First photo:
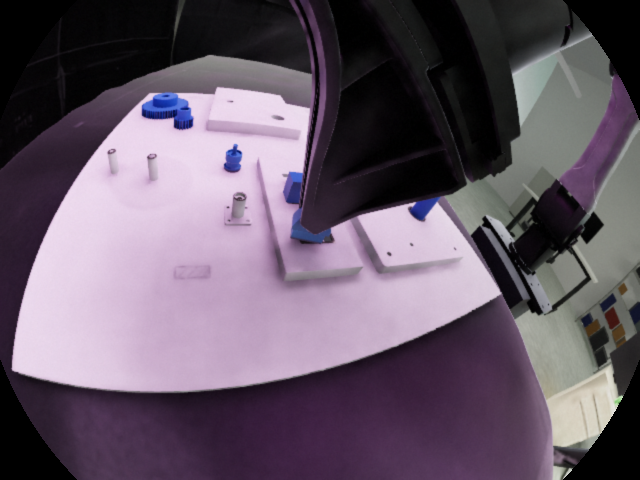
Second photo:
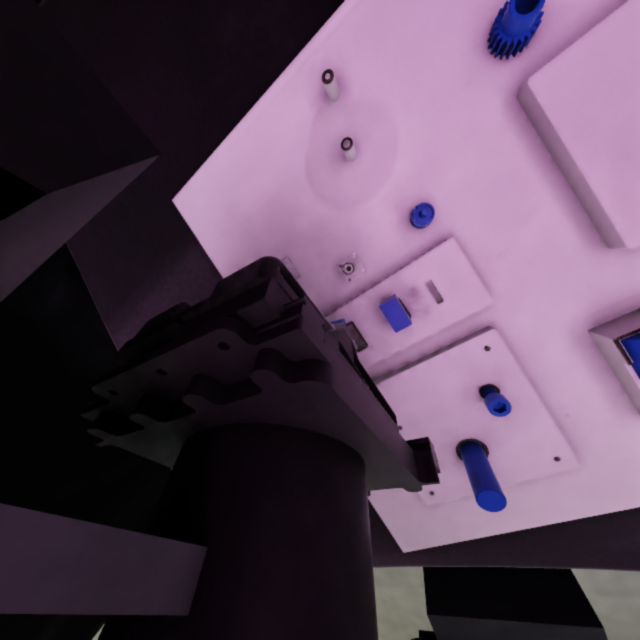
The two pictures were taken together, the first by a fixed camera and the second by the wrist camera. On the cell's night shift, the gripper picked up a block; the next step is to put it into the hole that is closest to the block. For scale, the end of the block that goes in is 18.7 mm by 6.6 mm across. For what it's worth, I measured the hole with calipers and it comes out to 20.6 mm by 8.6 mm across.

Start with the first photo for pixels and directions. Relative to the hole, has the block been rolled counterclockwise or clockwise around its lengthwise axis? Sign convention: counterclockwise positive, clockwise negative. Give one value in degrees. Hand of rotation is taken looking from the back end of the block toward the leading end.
-15
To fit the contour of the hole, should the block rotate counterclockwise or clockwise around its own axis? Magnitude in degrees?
Counterclockwise, 15 degrees
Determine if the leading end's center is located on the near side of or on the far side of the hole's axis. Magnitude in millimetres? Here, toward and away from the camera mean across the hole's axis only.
Near side, 7.6 mm
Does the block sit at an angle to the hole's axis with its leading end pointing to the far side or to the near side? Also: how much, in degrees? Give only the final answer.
Far side, 1 degree
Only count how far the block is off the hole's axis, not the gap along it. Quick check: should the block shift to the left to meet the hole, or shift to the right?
It should shift to the right.
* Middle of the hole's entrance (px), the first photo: [316, 236]
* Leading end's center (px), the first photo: [305, 237]
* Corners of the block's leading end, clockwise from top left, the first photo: [290, 230], [320, 236], [321, 244], [290, 238]
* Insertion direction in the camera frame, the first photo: [-0.33, 0.65, 0.68]
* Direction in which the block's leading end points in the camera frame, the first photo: [-0.33, 0.64, 0.69]
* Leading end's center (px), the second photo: [343, 330]
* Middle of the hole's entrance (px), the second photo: [354, 337]
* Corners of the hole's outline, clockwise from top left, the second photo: [342, 328], [351, 323], [366, 345], [356, 351]
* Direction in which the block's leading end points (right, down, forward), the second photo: [0.30, -0.22, 0.93]
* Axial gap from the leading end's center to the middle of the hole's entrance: 3.0 mm
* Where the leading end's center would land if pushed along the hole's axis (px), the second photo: [344, 329]
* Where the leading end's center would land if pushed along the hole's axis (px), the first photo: [304, 240]
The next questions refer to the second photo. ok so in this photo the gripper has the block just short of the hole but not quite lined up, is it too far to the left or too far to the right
too far to the left
